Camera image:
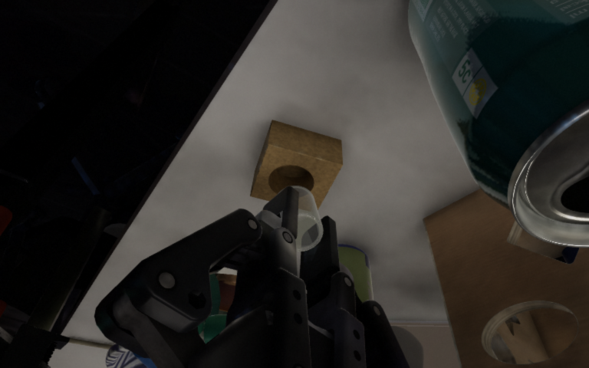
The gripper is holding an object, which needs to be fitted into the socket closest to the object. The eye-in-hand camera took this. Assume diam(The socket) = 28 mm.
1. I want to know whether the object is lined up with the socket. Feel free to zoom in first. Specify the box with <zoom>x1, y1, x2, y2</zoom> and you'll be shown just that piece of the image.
<zoom>230, 140, 370, 280</zoom>
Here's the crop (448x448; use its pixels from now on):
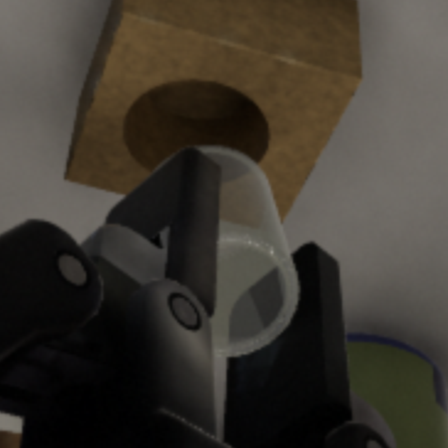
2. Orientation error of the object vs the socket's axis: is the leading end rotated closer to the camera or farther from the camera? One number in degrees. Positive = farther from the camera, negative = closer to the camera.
21
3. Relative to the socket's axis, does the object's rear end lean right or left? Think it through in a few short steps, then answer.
Leading end at (206, 205)
30 mm back along its center line: (226, 292)
If it were straight, that would be at (196, 341)
The difference has a component of 25.9 px right
At about 6.23 px/mm, that's 25.9 / 6.23 = 4.2 mm
Its rear end leans asin(4.2 / 30) = 8° that way, so its leading end points left
Answer: right
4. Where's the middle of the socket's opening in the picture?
(196, 134)
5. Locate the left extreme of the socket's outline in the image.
(122, 129)
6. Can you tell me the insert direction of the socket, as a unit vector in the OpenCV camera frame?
[0.05, -0.70, 0.72]
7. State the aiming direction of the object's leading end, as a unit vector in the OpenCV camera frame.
[-0.11, -0.41, 0.91]
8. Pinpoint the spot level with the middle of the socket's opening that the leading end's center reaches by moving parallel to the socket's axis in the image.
(210, 140)
